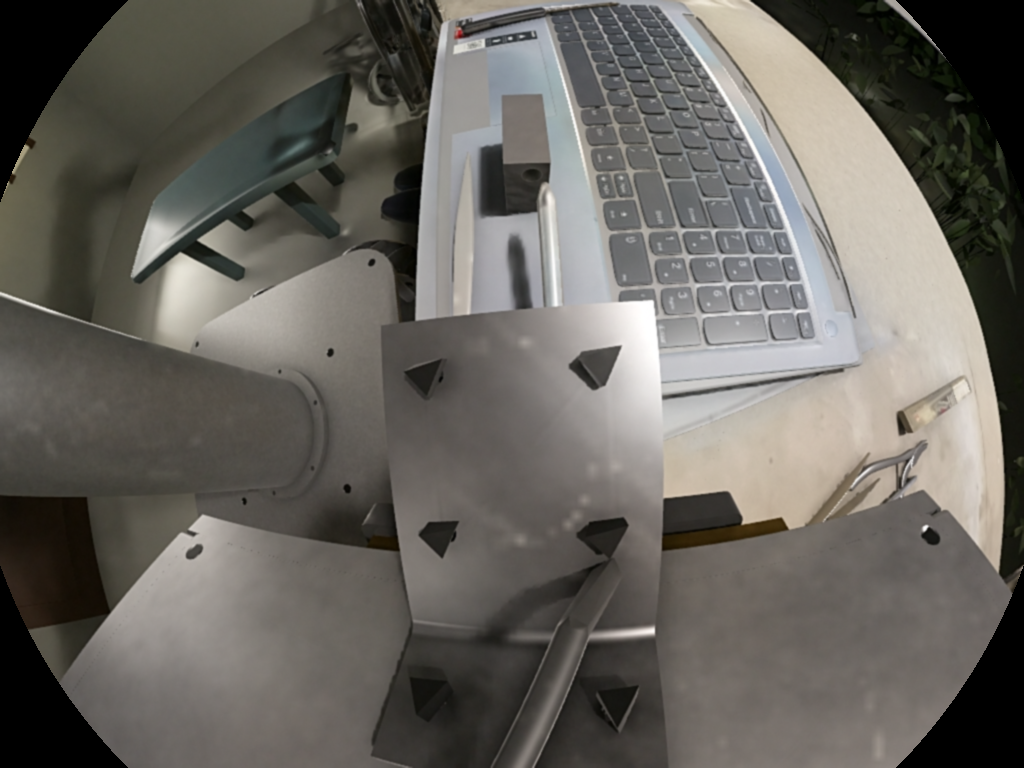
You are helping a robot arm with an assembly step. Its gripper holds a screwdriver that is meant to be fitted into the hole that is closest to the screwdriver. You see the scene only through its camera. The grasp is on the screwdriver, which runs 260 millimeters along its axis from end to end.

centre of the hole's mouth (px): (531,175)
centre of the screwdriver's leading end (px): (544,181)
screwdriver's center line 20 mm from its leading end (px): (548,224)
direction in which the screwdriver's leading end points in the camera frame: [-0.04, -1.00, -0.02]
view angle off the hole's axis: 49°
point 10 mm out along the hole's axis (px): (533,191)
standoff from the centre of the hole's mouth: 11.8 mm
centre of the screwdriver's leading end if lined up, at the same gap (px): (533,195)
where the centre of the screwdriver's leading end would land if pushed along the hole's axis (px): (542,161)
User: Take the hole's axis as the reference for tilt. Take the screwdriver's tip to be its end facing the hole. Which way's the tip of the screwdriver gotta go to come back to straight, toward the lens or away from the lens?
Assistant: Away
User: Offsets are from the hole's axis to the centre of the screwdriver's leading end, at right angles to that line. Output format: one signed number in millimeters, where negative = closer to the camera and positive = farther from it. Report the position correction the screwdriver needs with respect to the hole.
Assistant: 8.7
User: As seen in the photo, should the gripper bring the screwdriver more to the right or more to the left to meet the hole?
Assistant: It should bring it more to the left.
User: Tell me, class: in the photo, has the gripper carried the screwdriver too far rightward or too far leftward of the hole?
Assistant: It has carried it too far rightward.
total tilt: 11°
